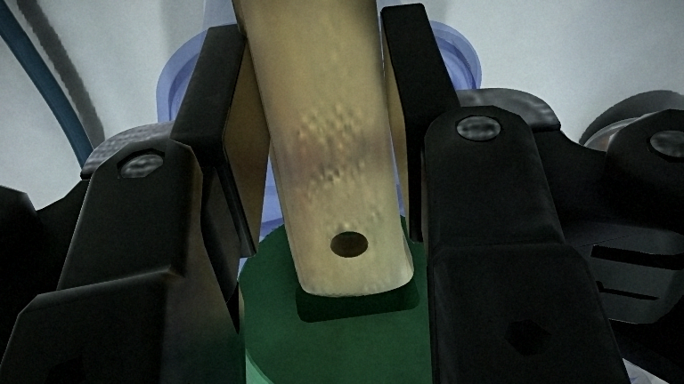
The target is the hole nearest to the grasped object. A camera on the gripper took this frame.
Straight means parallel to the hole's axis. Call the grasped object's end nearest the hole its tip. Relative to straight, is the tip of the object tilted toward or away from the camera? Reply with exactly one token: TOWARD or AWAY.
TOWARD
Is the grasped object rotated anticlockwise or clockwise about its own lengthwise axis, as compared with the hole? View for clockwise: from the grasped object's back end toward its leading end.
clockwise
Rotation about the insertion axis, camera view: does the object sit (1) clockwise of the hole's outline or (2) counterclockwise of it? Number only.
1
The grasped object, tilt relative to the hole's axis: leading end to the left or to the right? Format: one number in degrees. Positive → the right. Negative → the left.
12
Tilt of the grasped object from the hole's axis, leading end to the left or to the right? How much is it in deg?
right, 12°
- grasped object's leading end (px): (359,287)
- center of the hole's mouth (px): (357,297)
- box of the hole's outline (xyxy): [293, 272, 423, 324]
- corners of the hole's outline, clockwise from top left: (293,286), (411,272), (423,307), (299,324)
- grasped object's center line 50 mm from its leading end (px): (330,118)
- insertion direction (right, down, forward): [-0.06, 0.67, 0.74]
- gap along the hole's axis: 3.3 mm
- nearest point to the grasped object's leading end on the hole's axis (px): (359,289)
